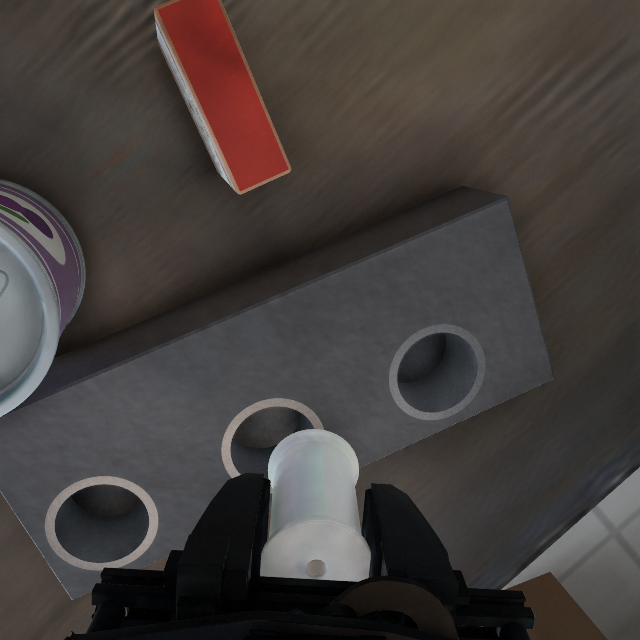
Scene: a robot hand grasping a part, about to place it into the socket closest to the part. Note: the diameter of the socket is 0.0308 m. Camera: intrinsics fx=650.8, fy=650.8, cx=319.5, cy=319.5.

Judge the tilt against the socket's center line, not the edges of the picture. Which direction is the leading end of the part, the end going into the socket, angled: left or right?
right

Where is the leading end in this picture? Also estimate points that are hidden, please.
(313, 468)

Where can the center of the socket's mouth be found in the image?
(274, 446)

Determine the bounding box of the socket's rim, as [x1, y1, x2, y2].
[230, 406, 317, 485]

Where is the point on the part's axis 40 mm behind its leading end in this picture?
(315, 548)

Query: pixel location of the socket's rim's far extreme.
(288, 482)

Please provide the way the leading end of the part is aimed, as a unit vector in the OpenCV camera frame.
[-0.03, -0.32, 0.95]

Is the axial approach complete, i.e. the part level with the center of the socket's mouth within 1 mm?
no

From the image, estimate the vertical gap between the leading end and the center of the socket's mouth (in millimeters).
19 mm

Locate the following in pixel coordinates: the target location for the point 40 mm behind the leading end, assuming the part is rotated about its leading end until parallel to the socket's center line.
(344, 543)

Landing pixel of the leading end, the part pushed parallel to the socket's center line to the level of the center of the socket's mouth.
(302, 442)

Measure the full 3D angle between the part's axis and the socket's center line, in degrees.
11 degrees
